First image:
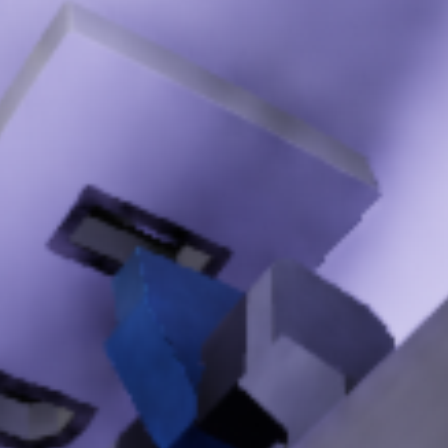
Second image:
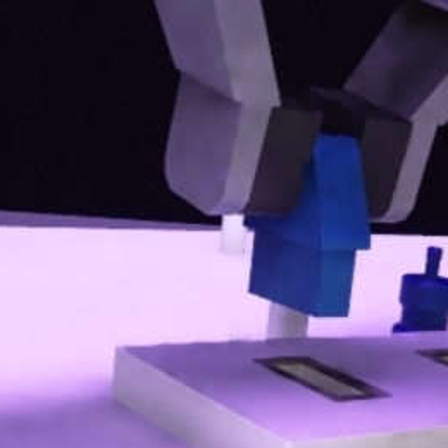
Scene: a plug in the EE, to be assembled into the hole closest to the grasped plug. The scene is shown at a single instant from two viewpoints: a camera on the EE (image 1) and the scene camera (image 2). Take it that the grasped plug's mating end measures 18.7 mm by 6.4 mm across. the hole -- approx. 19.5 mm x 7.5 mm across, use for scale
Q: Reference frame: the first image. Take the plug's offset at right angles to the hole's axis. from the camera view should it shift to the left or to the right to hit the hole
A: to the left
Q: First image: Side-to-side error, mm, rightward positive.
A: 4.9 mm
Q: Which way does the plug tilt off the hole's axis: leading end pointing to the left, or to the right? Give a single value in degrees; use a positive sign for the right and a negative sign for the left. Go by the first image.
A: -0.8
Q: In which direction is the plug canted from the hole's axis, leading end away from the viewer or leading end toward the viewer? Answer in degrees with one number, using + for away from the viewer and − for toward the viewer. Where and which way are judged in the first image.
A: -0.6
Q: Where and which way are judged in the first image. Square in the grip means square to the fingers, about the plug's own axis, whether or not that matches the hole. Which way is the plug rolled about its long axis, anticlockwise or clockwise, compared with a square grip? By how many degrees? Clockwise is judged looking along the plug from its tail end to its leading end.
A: 0.5° anticlockwise
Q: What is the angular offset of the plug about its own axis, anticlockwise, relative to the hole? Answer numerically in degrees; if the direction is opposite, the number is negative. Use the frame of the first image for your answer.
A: 0.2
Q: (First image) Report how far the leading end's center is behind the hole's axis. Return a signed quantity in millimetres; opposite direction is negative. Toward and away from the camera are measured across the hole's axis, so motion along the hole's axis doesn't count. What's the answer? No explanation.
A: -1.7
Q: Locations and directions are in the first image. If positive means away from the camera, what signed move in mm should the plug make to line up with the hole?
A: +1.7 mm
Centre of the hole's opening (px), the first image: (141, 249)
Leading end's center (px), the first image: (185, 289)
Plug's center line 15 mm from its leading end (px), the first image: (202, 370)
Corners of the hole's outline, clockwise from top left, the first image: (94, 203), (214, 257), (184, 292), (66, 242)
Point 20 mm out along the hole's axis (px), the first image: (156, 349)
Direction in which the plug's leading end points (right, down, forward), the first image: [-0.12, -0.73, 0.67]
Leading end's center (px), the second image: (296, 304)
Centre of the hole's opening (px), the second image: (319, 377)
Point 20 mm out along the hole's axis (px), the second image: (335, 255)
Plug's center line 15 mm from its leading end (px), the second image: (307, 210)
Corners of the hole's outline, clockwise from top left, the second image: (266, 362), (302, 359), (375, 393), (338, 396)
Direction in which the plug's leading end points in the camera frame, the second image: [-0.11, 0.97, 0.22]
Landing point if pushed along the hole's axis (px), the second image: (288, 374)
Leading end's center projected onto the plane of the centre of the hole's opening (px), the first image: (174, 234)
